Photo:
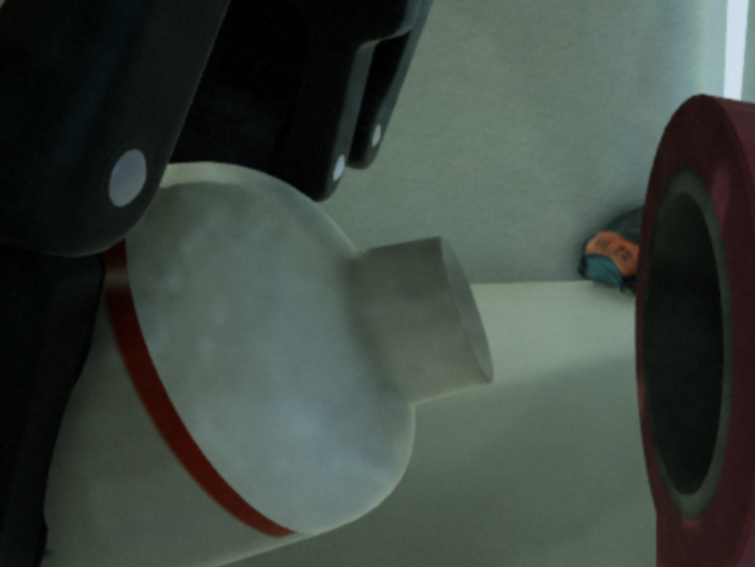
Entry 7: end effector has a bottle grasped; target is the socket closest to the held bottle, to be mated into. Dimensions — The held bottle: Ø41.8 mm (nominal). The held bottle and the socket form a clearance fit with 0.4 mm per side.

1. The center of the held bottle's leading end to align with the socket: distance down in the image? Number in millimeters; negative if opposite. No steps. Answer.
4.6
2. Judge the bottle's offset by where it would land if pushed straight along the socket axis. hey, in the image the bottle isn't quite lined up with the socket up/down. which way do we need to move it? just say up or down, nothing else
down
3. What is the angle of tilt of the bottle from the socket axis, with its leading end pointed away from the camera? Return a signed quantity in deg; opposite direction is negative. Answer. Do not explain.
-4
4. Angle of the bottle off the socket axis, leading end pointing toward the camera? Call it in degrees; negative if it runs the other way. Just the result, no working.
4
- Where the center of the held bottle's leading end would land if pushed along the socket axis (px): x=674, y=313
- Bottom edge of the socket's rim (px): x=677, y=491
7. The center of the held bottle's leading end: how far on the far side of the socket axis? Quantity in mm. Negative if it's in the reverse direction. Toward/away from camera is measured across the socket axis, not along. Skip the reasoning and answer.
0.5
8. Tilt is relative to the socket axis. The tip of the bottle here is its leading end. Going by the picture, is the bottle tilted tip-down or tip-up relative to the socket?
tip-up
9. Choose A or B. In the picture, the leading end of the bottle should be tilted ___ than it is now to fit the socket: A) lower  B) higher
A
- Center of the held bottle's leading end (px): x=469, y=310
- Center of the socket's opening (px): x=676, y=345
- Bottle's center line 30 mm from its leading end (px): x=169, y=379
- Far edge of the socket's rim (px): x=646, y=342
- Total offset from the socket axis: 4.7 mm
